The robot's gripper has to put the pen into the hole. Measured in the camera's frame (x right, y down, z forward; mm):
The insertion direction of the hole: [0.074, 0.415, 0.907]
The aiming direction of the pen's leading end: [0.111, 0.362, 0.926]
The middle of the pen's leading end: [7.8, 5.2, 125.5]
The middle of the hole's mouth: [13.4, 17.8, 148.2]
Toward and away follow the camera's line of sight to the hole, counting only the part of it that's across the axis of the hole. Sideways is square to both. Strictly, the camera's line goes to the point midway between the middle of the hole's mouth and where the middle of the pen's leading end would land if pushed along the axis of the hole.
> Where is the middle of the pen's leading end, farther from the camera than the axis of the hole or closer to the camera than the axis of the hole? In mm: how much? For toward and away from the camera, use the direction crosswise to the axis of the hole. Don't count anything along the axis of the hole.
1.9 mm farther
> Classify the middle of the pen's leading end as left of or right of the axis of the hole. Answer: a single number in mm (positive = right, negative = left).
-3.7
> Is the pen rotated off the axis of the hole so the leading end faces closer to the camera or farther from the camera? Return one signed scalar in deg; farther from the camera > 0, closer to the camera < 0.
+3.3
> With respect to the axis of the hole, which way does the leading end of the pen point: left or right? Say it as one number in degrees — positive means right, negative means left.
+2.0
